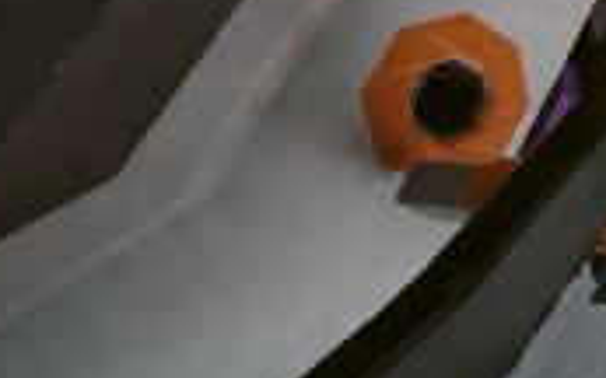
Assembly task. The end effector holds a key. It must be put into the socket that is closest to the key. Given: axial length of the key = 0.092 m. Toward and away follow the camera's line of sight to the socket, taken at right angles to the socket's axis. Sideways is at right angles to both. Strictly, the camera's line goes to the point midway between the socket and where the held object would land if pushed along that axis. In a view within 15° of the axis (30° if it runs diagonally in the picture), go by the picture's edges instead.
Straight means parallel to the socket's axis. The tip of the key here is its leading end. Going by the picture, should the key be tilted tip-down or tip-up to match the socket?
tip-up
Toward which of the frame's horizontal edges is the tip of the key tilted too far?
Toward the bottom edge
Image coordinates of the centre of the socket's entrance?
x=453, y=100
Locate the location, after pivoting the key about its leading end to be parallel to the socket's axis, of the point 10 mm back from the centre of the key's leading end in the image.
x=442, y=202
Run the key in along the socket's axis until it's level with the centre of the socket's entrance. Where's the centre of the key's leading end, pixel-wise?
x=400, y=183
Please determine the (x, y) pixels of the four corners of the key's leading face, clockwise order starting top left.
x=407, y=163, x=437, y=179, x=420, y=214, x=389, y=200
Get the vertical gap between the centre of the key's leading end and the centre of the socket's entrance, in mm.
5.2 mm
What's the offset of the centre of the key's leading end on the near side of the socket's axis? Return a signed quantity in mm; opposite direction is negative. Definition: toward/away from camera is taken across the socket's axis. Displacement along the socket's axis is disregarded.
2.7
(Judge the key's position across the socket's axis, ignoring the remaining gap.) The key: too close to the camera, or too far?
Too close
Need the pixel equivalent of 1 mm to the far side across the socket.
4.8
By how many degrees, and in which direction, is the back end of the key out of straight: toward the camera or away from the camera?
3.5°, away from the camera
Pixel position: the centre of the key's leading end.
x=414, y=189
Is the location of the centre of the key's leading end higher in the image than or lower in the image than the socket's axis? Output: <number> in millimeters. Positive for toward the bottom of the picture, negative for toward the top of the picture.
17.4
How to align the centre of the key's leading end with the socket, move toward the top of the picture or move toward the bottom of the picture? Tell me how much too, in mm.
Up, 17.4 mm
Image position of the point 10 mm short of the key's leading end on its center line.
x=449, y=192
